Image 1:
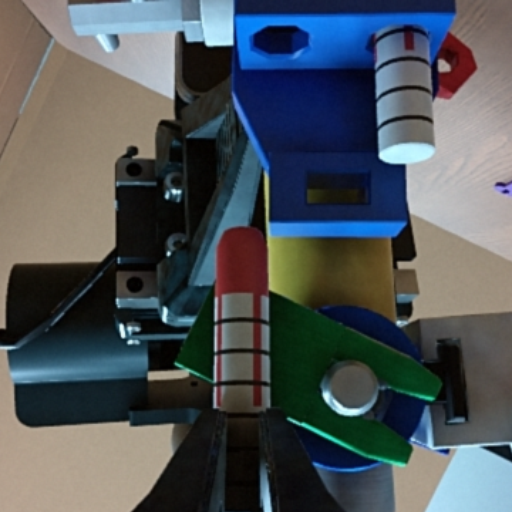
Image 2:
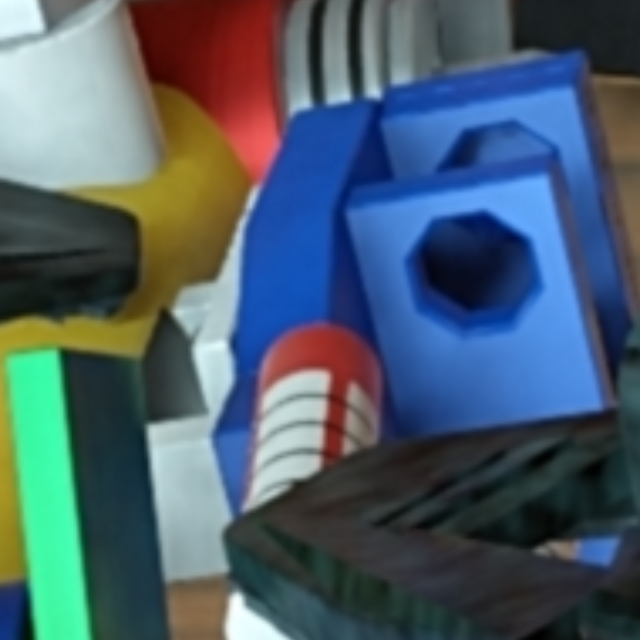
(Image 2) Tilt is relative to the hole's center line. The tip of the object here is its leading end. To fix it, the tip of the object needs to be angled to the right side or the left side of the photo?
It needs to be angled to the right side.

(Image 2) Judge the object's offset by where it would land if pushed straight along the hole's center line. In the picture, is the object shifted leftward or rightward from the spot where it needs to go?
It's shifted leftward.

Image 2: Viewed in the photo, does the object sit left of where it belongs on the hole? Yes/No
Yes

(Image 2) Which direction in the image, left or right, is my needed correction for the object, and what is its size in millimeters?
Right, 8.9 mm

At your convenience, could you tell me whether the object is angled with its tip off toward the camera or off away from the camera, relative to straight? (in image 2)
Away

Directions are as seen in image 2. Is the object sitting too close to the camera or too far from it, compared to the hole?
Too close

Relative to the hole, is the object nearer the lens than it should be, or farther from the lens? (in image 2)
Nearer

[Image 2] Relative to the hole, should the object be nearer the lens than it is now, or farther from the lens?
Farther
